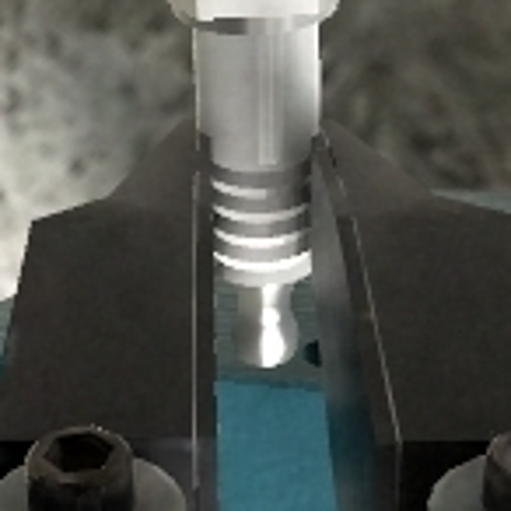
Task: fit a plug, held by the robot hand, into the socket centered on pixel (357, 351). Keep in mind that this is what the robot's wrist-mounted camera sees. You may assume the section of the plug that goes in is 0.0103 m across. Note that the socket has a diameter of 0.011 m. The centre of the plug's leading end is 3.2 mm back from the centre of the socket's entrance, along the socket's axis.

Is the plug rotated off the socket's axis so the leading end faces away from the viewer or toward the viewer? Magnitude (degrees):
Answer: 15 degrees away

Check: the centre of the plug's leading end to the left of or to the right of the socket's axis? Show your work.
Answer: Leading end at (265, 349), socket at (357, 351)
Gap along the axis ≈ 3.2 mm
Pushed straight in, it lands at (266, 381)
Its miss has a component of 91.4 px to the left
Scale that way ≈ 10.52 px/mm
Offset = 91.4 / 10.52 = 8.7 mm
Answer: Left

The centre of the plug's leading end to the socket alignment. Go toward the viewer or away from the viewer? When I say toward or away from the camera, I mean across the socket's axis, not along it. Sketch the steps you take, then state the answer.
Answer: Leading end at (265, 349), socket at (357, 351)
Gap along the axis ≈ 3.2 mm
Pushed straight in, it lands at (266, 381)
Its miss has a component of 27.5 px toward the viewer
Scale that way ≈ 3.5 px/mm
Offset = 27.5 / 3.5 = 7.9 mm
Answer: Away

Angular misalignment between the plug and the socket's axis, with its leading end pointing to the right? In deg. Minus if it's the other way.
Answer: -1

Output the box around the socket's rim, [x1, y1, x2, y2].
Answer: [300, 334, 414, 370]

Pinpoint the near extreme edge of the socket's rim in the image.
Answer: (359, 371)

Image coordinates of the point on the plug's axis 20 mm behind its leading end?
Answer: (259, 156)

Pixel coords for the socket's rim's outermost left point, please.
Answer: (300, 353)

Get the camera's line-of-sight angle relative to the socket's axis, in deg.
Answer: 71

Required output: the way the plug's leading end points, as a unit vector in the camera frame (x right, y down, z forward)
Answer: [0.06, 0.88, 0.47]

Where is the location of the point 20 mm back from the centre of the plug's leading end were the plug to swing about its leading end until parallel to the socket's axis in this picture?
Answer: (256, 137)
